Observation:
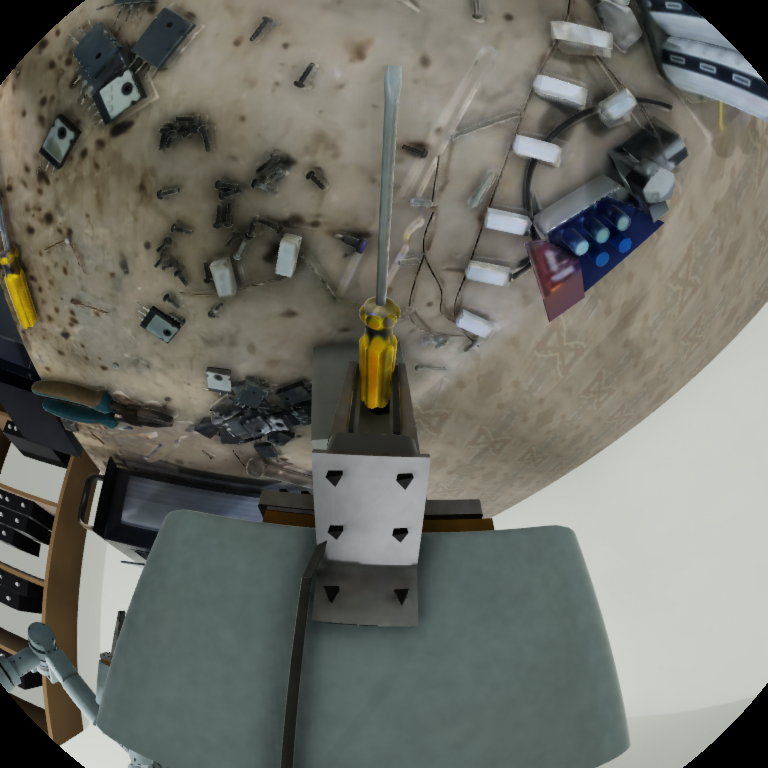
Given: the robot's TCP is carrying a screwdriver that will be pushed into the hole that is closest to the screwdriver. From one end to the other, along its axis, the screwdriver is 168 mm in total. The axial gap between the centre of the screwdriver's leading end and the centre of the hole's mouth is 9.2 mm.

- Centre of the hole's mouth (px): (381, 400)
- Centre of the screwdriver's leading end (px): (375, 398)
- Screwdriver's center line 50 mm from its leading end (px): (378, 336)
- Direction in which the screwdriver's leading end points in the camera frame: [-0.05, 0.63, 0.77]
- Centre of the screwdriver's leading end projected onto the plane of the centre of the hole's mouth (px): (375, 407)
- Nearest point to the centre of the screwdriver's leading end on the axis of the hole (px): (382, 391)
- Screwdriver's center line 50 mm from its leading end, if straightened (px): (376, 337)
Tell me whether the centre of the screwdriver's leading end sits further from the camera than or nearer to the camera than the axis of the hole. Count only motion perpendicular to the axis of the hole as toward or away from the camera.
Nearer
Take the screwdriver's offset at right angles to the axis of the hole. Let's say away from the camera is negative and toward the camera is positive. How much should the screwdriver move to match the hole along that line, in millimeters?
-6 mm
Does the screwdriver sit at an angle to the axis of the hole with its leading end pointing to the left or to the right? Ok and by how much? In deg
Left, 1 deg
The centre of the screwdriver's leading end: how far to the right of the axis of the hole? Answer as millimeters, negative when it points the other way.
-4
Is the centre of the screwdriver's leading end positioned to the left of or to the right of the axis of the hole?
Left
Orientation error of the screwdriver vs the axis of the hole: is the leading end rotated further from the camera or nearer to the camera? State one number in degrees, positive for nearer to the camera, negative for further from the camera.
1
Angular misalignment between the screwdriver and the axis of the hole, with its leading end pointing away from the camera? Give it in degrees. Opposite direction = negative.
-1
